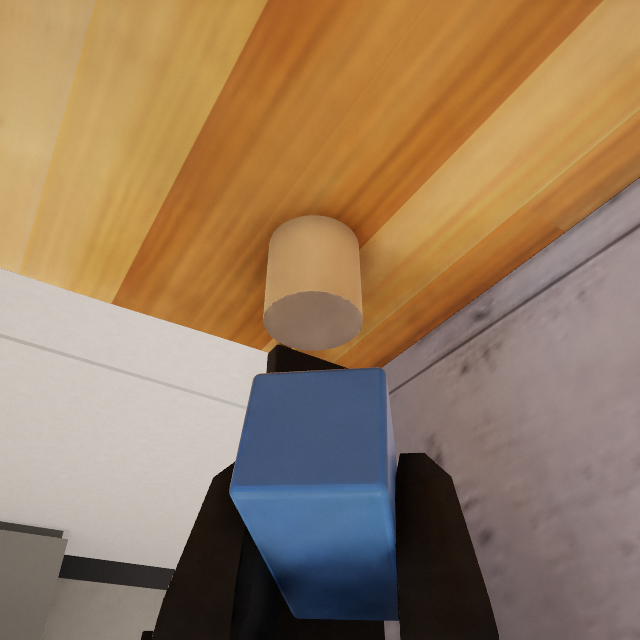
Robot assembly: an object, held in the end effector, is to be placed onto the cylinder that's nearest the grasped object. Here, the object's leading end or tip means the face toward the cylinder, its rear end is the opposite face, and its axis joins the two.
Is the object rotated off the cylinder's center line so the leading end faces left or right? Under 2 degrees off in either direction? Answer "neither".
Right
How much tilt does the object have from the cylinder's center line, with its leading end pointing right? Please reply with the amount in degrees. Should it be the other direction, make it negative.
4.3
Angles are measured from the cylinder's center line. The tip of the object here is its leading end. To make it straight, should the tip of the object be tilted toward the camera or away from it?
The tip should be tilted 11.3° toward the camera.
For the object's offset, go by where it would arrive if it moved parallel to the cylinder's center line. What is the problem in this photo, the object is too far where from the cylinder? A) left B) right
B
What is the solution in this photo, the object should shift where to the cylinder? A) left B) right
A
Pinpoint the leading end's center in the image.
[337, 450]
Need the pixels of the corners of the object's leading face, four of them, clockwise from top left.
[252, 370], [385, 362], [403, 512], [303, 513]
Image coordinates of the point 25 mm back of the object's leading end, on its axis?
[331, 549]
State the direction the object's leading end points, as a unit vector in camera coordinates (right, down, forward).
[0.08, -0.66, 0.74]
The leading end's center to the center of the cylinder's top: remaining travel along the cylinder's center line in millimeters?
38 mm
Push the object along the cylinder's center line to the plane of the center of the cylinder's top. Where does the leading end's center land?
[335, 327]
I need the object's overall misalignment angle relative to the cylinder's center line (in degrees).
12.1 degrees
